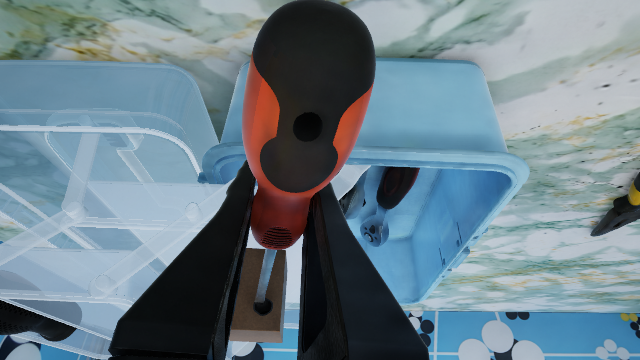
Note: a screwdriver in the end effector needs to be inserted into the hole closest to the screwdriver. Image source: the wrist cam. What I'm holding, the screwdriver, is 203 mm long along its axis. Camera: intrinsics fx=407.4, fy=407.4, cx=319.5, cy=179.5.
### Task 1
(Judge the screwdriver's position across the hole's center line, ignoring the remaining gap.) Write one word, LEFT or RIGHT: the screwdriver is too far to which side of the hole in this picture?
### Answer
LEFT
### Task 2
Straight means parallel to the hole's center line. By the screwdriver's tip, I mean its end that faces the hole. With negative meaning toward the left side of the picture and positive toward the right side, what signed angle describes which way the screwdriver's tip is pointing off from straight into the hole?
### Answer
-8°
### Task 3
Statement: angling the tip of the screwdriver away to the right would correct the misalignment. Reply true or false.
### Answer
true
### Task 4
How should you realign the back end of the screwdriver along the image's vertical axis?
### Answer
Tilt it down
